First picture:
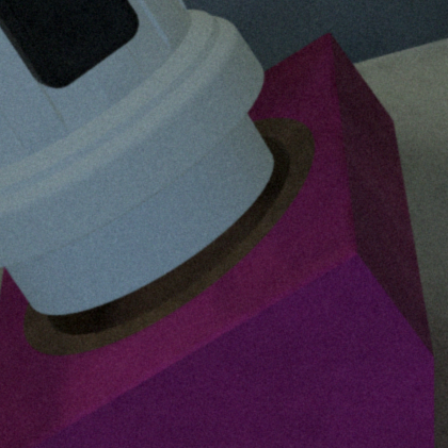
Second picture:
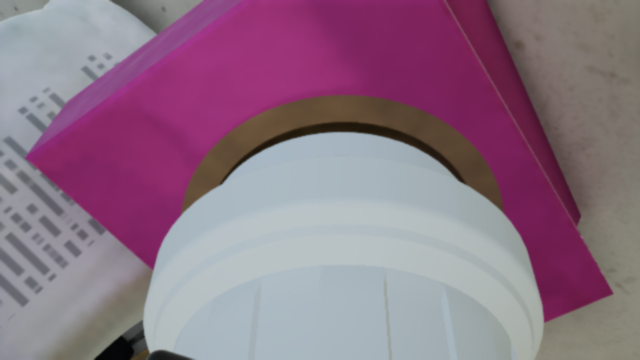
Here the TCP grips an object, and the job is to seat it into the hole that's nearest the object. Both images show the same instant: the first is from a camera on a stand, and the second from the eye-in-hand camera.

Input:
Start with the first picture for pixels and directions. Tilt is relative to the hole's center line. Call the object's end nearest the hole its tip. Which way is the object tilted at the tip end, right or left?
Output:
Left
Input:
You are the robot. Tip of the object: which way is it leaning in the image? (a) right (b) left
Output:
b
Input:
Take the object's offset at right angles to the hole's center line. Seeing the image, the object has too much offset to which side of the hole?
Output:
The left
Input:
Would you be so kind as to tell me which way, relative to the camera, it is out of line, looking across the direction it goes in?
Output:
Toward the camera
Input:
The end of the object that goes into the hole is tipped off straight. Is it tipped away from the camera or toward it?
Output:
toward
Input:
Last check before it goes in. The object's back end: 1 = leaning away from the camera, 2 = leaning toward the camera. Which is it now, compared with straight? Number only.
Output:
1
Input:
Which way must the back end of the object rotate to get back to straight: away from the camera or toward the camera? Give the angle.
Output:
Toward the camera, 2.9°
